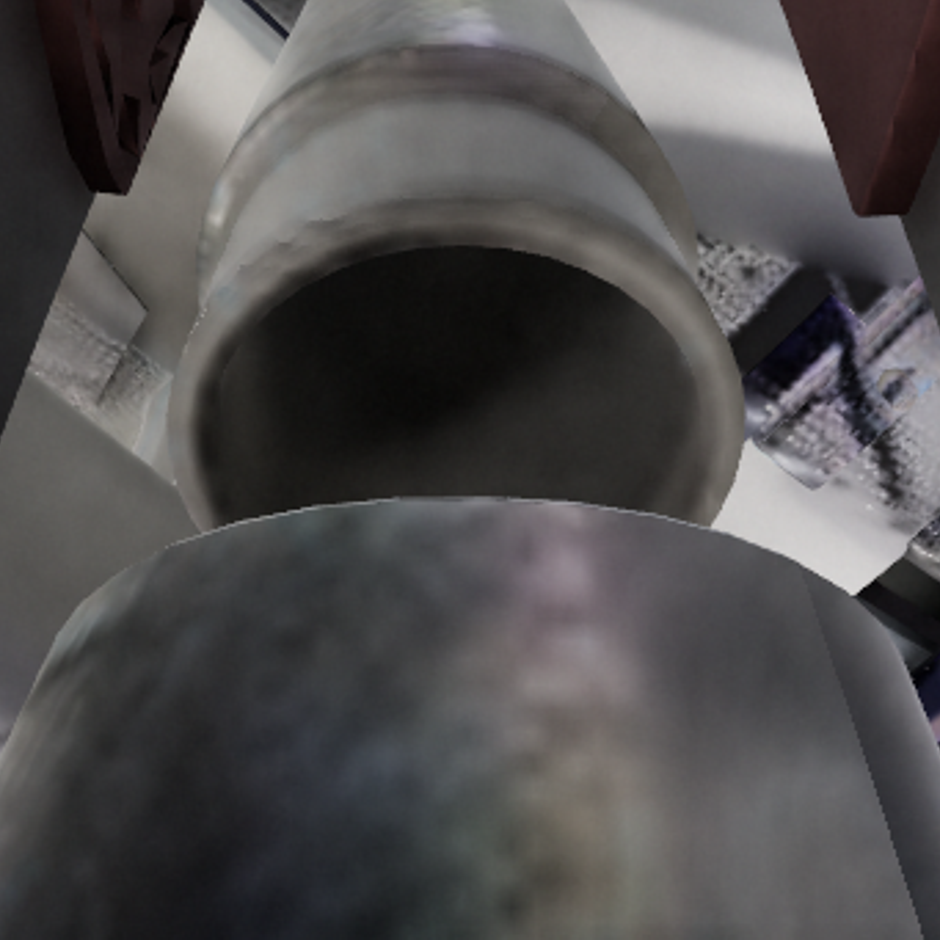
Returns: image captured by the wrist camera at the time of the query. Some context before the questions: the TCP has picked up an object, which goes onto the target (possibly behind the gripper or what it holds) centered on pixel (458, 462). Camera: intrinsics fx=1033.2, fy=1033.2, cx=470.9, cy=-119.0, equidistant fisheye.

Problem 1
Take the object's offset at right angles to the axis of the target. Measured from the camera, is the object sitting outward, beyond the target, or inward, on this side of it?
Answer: Outward
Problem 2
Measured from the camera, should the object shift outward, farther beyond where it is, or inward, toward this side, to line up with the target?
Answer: Inward
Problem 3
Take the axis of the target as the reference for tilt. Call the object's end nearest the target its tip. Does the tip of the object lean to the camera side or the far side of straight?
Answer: It leans to the camera side, by 2°.
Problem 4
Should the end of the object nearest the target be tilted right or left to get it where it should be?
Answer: left
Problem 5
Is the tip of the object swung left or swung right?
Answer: It's swung right.
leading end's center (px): (475, 785)
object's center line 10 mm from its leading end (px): (472, 893)
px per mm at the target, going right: 11.0
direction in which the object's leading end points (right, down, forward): [0.02, -0.13, 0.99]
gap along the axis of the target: 30.0 mm
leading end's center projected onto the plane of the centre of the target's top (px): (459, 540)
